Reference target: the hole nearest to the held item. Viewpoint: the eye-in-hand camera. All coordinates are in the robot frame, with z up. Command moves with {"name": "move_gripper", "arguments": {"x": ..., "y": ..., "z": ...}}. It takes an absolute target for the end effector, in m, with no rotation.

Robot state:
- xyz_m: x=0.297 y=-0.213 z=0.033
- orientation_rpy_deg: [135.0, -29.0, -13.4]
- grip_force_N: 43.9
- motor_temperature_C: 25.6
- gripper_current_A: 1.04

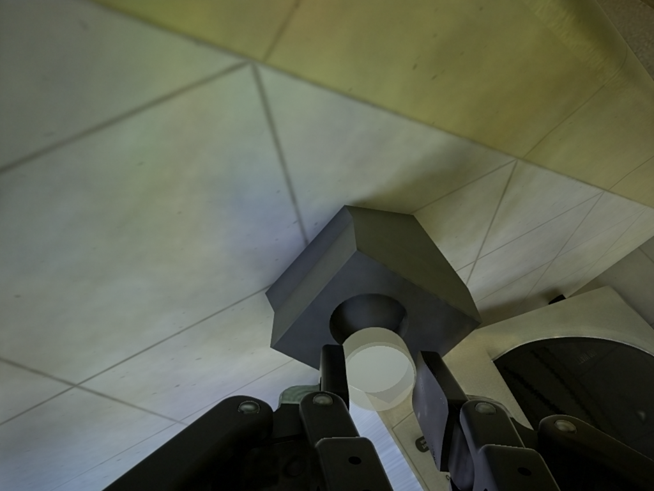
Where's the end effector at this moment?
x=0.297 y=-0.213 z=0.033
